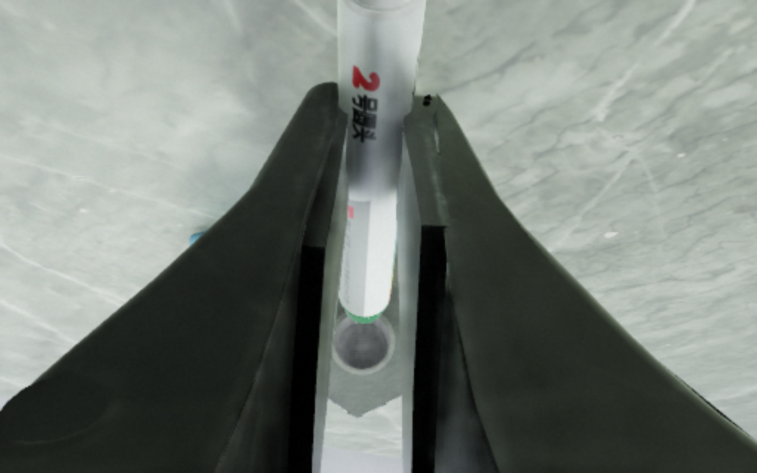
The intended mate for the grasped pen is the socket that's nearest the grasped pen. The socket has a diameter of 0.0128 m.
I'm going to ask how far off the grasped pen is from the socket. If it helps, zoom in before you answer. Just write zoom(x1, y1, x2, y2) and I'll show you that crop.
zoom(270, 190, 480, 400)
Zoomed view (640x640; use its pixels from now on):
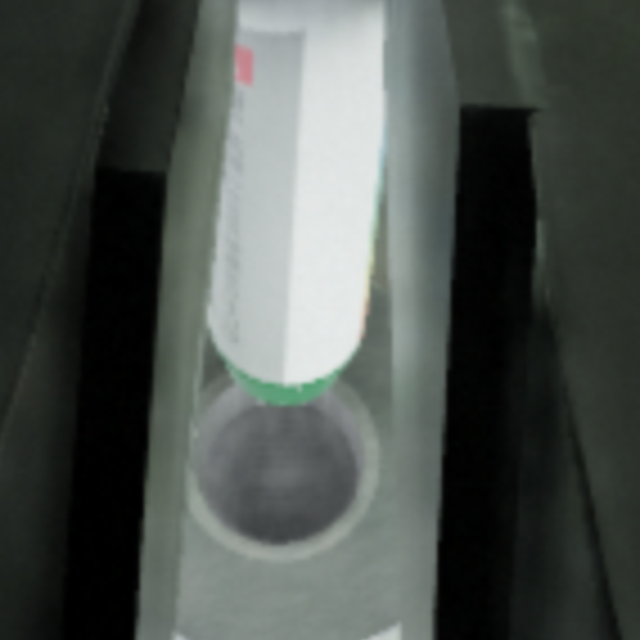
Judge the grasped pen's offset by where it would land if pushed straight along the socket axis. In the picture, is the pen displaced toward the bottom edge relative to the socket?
No
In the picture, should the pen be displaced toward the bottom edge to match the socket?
Yes
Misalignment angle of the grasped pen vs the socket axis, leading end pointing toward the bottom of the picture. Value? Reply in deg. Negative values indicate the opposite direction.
14.6
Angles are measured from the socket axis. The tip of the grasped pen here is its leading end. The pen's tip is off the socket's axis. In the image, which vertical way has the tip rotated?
Down
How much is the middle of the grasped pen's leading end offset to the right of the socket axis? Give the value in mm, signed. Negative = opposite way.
0.5
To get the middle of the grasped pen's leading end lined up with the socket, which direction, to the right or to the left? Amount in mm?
Left, 0.5 mm
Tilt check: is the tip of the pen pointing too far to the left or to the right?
left
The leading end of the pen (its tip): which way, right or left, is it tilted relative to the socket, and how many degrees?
Left, 1.6°
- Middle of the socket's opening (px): (278, 458)
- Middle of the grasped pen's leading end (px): (284, 350)
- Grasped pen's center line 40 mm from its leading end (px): (298, 102)
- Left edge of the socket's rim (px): (192, 458)
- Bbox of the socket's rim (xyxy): [193, 372, 364, 545]
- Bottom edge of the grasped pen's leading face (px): (284, 408)
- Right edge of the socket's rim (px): (364, 458)
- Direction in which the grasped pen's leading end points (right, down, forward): [-0.04, 0.44, 0.90]
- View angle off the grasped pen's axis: 21.0°
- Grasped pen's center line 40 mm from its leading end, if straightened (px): (278, 271)
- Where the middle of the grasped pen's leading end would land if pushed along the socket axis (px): (285, 360)
